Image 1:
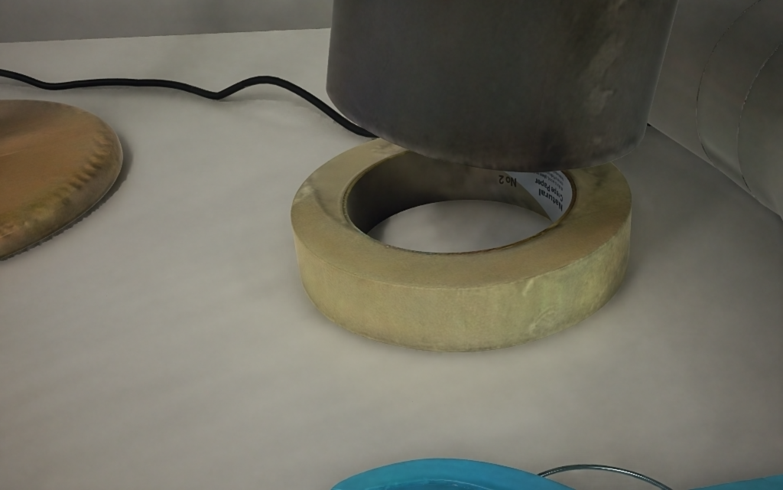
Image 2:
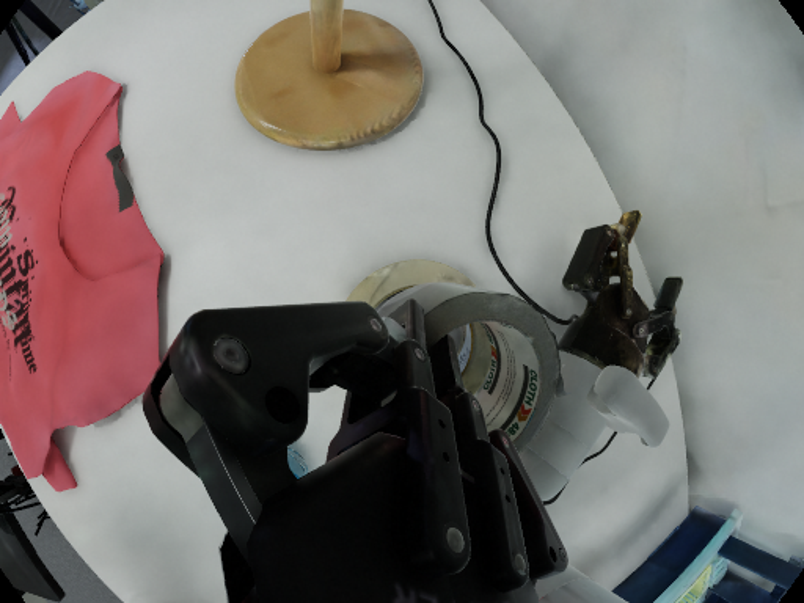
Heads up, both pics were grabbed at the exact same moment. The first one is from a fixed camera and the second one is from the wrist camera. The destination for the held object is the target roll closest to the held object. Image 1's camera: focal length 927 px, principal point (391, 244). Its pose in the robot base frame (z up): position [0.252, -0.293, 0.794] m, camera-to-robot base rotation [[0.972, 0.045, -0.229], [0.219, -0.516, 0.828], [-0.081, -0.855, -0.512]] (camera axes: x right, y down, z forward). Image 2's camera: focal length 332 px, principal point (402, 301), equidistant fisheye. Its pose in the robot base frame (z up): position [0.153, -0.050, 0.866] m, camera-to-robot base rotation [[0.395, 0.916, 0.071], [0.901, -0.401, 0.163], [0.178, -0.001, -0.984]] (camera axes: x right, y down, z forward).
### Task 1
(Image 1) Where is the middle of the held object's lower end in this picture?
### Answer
(485, 104)
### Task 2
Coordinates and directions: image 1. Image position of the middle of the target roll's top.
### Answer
(457, 192)
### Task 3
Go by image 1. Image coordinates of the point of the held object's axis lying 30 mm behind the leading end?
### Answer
(500, 12)
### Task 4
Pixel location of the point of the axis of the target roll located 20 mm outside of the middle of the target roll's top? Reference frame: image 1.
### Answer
(454, 139)
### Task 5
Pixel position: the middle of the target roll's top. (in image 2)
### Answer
(418, 343)
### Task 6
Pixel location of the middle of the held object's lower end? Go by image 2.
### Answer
(436, 368)
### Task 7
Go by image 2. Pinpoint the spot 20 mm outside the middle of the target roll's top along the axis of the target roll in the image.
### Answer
(426, 347)
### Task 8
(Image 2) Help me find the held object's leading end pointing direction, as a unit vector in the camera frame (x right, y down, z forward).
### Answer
[-0.30, -0.14, 0.94]
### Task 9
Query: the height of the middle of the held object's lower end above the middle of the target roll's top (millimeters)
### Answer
33.6 mm
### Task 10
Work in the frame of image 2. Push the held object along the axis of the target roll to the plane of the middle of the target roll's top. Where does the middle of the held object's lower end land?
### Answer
(422, 358)
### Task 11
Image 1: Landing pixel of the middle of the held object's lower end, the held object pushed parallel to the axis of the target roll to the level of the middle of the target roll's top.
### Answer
(488, 196)
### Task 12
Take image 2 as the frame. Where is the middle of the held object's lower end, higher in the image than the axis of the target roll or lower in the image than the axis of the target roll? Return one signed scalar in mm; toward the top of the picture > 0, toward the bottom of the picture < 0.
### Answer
-10.8
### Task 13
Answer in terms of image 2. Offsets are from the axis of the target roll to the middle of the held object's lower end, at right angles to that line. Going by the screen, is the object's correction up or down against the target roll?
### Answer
The correction is up on the screen.
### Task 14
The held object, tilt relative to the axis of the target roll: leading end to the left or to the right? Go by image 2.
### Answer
left
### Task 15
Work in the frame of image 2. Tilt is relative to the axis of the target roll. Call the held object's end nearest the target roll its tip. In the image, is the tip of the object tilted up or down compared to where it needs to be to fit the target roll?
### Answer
up
